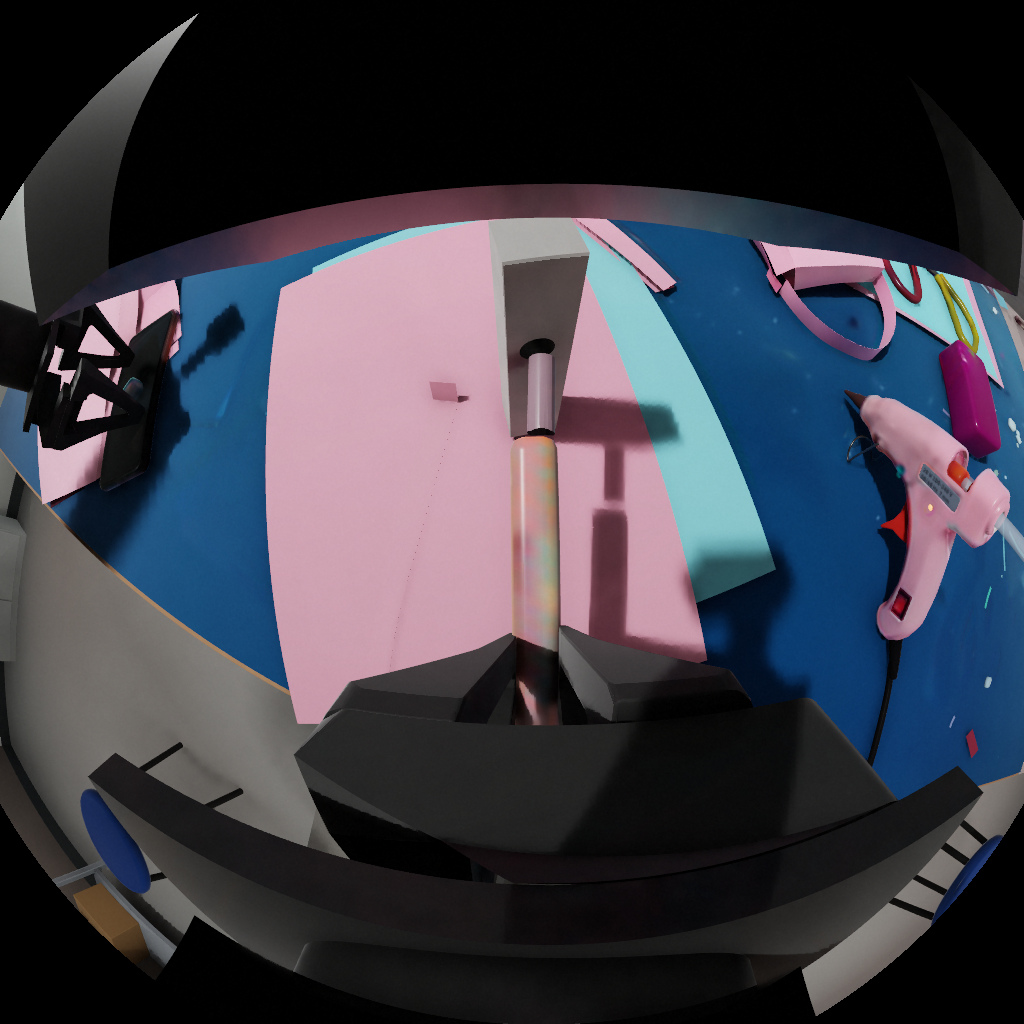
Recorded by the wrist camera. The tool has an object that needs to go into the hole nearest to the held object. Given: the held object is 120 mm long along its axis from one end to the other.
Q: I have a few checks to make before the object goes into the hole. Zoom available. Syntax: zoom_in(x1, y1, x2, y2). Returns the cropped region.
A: zoom_in(470, 290, 620, 440)
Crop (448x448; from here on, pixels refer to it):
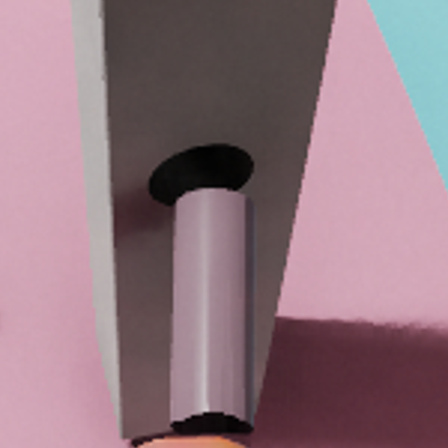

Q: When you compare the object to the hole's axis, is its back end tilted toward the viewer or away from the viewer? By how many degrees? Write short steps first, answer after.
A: If it were straight, the object would be seen about 57° from end-on
It's seen about 63° from end-on
Its back end leans 63 - 57 = 6° away from the viewer, so its leading end points toward the viewer
Answer: away, 6°

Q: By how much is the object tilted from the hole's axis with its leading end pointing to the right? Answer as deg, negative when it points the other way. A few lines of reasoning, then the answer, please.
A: Leading end at (214, 205)
20 mm back along its center line: (219, 373)
If it were straight, that would be at (261, 359)
The difference has a component of 44.2 px to the left
At about 9.53 px/mm, that's 44.2 / 9.53 = 4.6 mm
Its back end leans asin(4.6 / 20) = 13° that way, so its leading end points to the right
Answer: 13
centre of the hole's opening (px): (200, 176)
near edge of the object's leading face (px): (208, 187)
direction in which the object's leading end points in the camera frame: [0.00, -1.00, 0.10]
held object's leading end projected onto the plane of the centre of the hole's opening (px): (205, 177)
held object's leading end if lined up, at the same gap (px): (209, 205)
